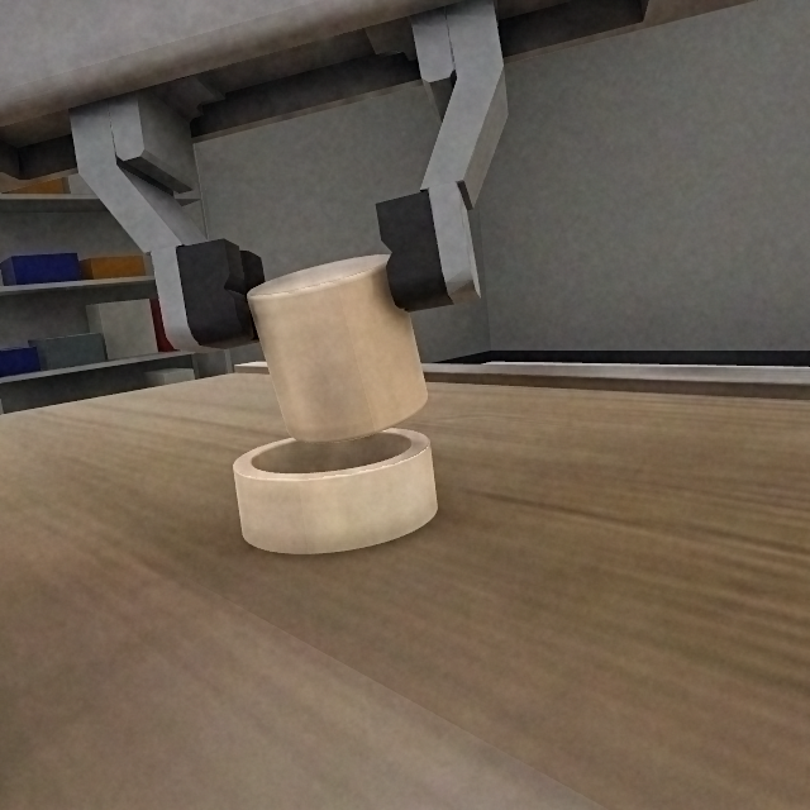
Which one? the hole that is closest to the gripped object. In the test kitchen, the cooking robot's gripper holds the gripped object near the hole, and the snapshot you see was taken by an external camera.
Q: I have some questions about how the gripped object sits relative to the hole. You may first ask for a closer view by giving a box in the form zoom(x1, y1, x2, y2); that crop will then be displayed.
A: zoom(160, 170, 560, 570)
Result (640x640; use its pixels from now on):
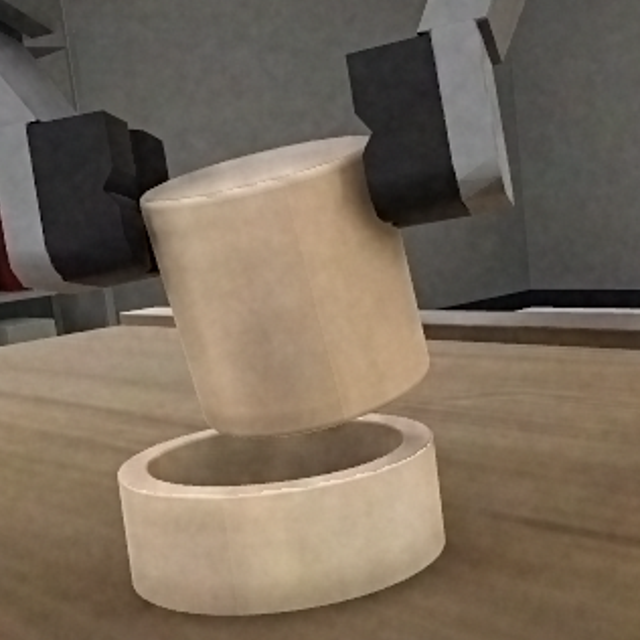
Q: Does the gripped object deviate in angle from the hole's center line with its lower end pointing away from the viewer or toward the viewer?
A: away
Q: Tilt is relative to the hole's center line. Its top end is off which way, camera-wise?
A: Toward the camera.
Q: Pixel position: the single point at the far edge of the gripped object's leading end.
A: (310, 358)
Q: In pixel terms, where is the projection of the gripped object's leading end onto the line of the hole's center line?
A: (270, 395)
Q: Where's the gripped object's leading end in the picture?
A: (318, 390)
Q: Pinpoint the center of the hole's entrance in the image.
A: (277, 450)
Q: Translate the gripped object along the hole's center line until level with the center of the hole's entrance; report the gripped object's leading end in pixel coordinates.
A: (324, 446)
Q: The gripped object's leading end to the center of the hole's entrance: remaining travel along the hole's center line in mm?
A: 7.2 mm
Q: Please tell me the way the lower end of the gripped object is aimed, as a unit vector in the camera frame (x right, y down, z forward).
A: [0.22, 0.92, 0.32]
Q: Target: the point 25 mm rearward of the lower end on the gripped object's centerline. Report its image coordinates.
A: (267, 198)
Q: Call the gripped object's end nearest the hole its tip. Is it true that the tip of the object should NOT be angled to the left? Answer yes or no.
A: no
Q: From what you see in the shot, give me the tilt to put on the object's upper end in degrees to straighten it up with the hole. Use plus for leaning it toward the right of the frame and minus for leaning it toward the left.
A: 8°
